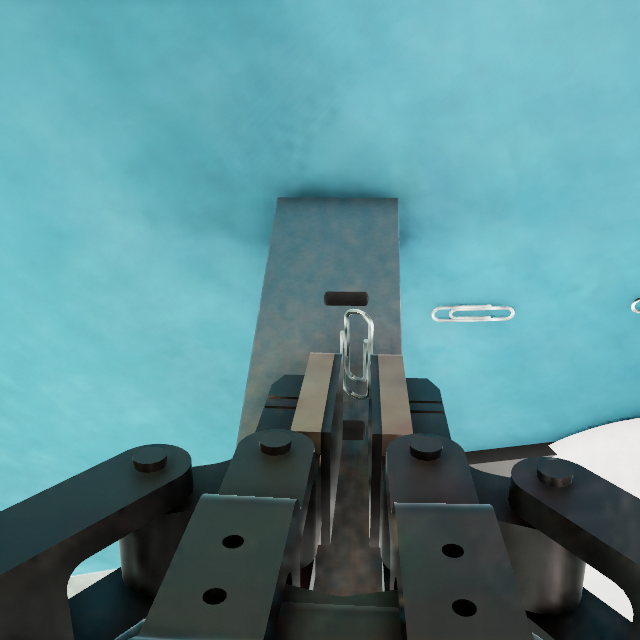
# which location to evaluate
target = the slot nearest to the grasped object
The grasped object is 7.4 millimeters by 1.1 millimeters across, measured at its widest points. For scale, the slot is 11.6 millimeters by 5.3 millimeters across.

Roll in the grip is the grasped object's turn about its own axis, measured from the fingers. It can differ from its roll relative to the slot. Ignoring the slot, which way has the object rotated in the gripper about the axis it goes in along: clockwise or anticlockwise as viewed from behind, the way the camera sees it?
clockwise
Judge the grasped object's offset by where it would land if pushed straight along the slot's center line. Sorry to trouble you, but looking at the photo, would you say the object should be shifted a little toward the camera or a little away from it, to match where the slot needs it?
toward
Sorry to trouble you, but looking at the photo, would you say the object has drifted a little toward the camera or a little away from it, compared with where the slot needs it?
away
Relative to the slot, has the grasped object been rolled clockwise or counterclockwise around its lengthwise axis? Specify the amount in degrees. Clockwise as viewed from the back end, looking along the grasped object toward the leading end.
24.3° clockwise
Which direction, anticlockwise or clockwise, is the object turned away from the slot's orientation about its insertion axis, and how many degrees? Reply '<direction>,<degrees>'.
clockwise,24.3
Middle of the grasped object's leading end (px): (356,397)
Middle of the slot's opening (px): (339,429)
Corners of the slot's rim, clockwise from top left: (314,419), (366,420), (365,440), (312,439)
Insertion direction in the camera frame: [0.04, 0.70, 0.71]
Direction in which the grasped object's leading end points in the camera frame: [0.03, 0.70, 0.72]
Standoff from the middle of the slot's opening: 2 mm
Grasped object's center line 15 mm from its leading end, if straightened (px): (355,353)
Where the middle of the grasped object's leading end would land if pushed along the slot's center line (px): (356,403)
